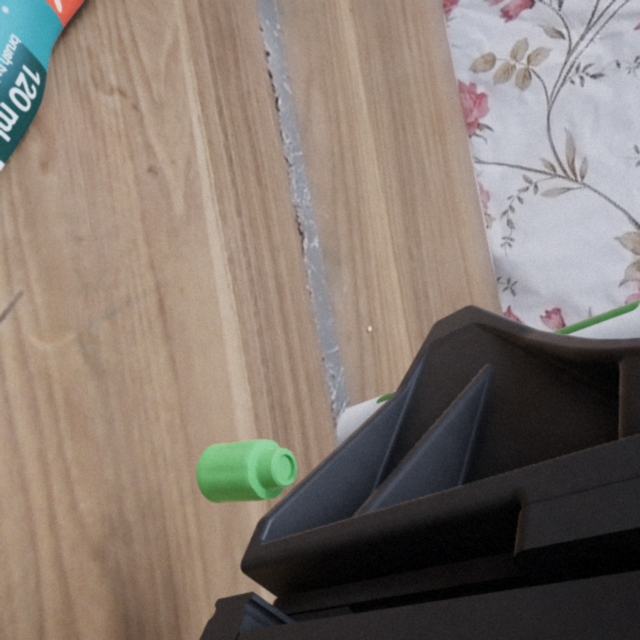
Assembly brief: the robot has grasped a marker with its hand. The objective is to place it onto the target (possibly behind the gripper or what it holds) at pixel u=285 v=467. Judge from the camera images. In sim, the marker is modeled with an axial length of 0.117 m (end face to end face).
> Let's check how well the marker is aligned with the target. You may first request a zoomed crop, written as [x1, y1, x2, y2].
[240, 330, 450, 540]
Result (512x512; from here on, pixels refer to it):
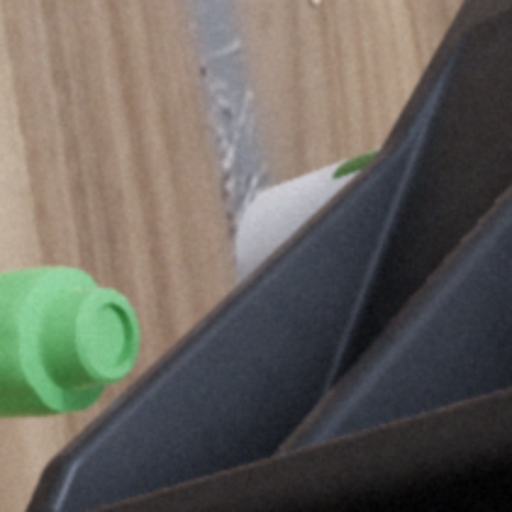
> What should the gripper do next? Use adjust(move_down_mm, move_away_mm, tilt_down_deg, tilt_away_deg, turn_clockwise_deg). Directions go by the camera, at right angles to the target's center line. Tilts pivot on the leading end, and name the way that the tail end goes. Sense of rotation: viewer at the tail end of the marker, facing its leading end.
adjust(5.4, -4.2, 7, 12, 0)
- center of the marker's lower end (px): (295, 265)
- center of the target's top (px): (111, 335)
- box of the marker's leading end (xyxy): [231, 186, 356, 347]
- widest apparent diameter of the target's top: 97 px
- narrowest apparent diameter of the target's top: 64 px
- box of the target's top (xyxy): [78, 287, 143, 384]
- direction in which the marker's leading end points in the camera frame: [-0.60, 0.33, 0.73]
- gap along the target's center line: 23 mm
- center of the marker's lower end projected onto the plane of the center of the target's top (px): (132, 284)
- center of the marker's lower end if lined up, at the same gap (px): (278, 320)
